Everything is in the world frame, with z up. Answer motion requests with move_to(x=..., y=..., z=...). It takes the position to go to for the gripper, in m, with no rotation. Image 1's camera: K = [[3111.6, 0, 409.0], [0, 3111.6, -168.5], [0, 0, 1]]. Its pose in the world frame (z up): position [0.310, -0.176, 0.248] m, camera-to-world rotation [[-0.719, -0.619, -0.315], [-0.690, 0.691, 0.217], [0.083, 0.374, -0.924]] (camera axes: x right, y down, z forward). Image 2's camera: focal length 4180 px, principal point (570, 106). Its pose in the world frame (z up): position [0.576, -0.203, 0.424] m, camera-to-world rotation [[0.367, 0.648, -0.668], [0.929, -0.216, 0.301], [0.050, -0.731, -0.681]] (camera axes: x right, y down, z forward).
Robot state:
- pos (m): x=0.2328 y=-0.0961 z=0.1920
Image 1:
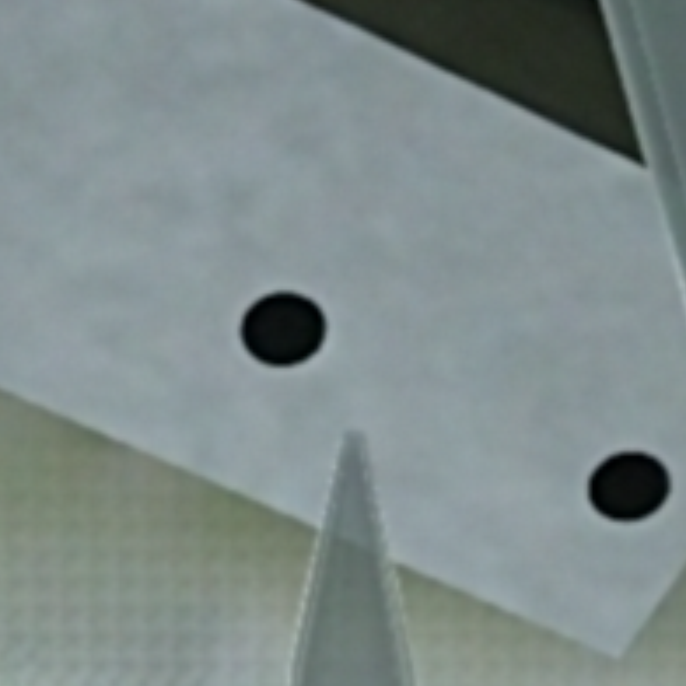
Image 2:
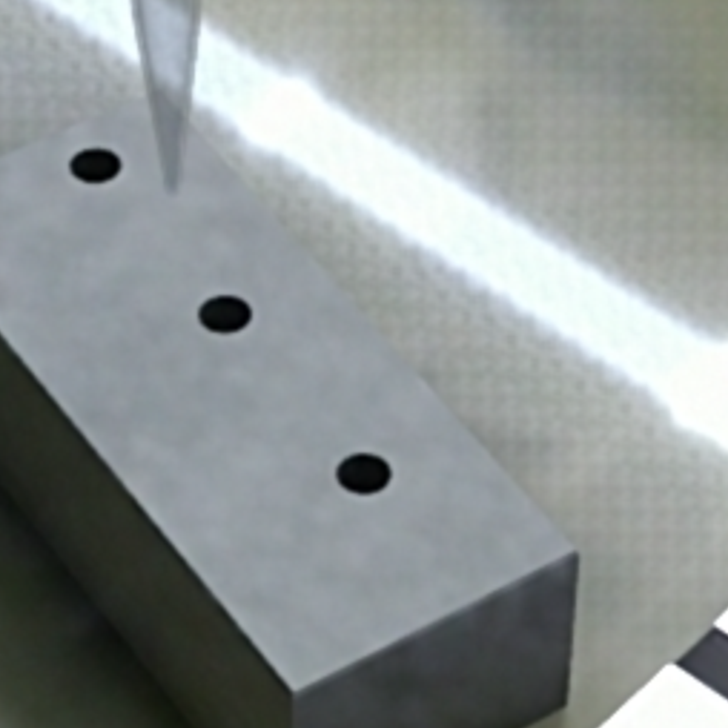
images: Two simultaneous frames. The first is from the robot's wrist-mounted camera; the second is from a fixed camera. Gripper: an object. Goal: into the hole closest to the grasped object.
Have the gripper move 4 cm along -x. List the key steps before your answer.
Now at x=0.2328 y=-0.0961 z=0.1920
Move by x=-0.0400 y=0.0000 z=0.0000
x: 0.2328 - 0.0400 = 0.1928
y: -0.0961 + 0.0000 = -0.0961
z: 0.1920 + 0.0000 = 0.1920
Answer: move_to(x=0.1928, y=-0.0961, z=0.1920)
